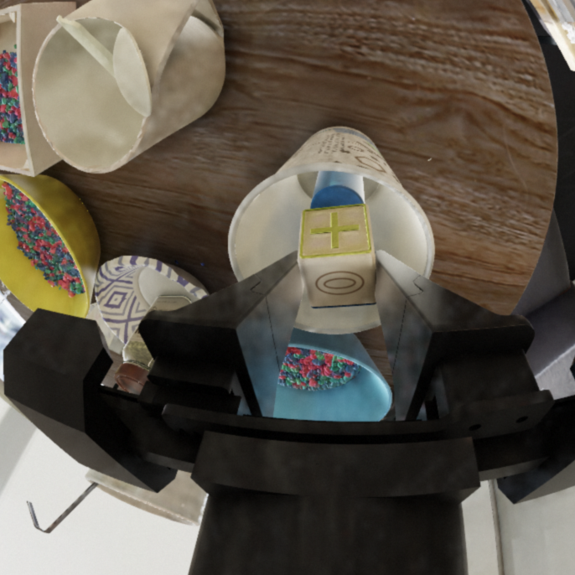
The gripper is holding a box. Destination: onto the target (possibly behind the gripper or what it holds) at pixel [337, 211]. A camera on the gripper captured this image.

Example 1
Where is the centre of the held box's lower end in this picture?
(338, 231)
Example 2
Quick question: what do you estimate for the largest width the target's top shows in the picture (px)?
55 px
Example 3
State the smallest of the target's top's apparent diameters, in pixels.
48 px
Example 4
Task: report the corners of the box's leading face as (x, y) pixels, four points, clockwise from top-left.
(300, 207), (368, 201), (372, 253), (312, 257)
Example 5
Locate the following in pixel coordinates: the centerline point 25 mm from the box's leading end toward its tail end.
(337, 272)
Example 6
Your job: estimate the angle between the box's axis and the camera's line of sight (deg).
41 degrees
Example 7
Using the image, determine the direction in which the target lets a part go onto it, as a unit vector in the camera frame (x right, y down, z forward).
[0.12, -0.50, 0.86]
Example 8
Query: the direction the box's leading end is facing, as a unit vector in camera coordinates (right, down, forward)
[0.08, -0.63, 0.77]
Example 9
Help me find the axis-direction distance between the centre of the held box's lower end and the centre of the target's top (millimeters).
28 mm
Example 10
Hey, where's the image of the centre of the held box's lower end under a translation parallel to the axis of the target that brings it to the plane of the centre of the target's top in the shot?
(340, 203)
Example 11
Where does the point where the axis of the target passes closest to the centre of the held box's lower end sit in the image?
(335, 239)
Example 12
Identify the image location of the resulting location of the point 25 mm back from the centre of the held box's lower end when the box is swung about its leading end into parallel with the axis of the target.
(335, 264)
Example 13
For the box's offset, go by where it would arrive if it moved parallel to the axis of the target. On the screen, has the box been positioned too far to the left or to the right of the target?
It has been positioned too far to the right.
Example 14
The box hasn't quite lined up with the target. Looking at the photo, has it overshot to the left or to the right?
It has overshot to the right.
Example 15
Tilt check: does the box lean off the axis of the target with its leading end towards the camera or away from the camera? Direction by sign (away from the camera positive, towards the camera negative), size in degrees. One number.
-10
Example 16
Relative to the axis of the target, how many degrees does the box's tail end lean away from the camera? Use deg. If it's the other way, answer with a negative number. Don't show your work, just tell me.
10
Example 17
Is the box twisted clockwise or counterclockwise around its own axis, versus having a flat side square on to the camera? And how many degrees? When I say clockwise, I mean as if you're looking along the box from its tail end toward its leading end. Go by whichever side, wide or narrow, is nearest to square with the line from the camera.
Counterclockwise, 8 degrees
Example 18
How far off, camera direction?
5 mm too close to the camera.
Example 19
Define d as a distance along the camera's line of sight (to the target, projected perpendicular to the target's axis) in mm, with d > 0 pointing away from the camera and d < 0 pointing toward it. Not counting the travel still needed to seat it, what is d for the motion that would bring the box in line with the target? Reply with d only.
5
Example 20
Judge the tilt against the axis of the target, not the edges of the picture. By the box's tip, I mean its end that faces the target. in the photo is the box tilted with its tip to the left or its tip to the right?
left
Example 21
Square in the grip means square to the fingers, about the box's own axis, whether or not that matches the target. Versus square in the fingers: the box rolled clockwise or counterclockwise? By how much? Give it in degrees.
Counterclockwise, 6 degrees
